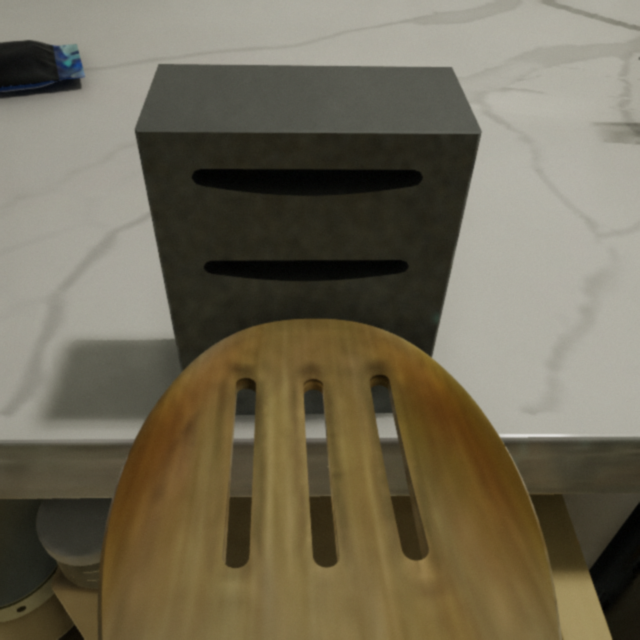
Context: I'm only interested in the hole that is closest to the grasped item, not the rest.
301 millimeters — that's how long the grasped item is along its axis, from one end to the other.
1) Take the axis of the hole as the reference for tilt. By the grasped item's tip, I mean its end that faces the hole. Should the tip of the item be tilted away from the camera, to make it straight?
No
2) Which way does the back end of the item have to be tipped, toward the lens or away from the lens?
Away from the lens
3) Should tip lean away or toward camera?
toward
